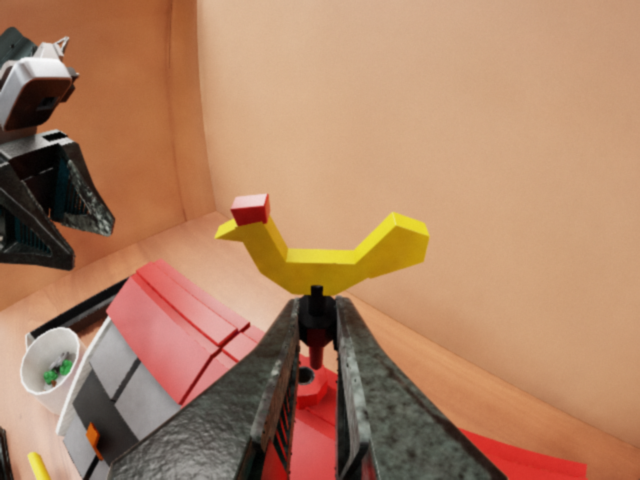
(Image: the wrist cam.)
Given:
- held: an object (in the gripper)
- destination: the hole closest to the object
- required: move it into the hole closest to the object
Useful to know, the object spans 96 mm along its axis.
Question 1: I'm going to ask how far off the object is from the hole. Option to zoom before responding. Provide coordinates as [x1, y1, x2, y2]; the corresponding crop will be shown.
[260, 310, 360, 410]
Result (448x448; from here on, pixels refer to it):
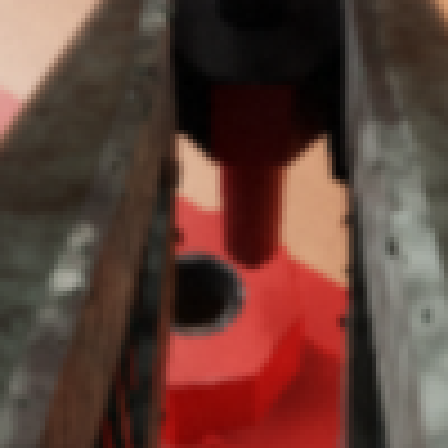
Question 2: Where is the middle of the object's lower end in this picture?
(251, 260)
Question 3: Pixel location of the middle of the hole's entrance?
(194, 294)
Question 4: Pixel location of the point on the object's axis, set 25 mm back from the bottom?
(252, 165)
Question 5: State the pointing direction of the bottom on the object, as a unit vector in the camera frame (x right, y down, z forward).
[-0.02, 0.72, 0.69]
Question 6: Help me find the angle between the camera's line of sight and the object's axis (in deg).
20
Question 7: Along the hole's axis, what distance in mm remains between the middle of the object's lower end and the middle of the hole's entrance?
3.7 mm
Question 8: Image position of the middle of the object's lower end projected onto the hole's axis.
(193, 277)
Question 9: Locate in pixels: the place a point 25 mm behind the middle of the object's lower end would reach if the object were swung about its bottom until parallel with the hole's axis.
(252, 121)
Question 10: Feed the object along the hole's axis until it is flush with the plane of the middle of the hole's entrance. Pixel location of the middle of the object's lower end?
(250, 277)
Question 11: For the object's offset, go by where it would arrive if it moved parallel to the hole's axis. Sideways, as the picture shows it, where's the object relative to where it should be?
Too far right
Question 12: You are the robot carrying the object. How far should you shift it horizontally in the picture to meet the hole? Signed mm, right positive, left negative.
-6.1 mm
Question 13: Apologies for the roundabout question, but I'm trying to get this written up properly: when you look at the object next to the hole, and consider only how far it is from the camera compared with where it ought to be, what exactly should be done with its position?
Move it closer to the camera
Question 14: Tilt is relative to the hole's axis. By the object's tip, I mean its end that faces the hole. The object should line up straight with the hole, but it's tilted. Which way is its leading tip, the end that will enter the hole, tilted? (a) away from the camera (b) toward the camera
a
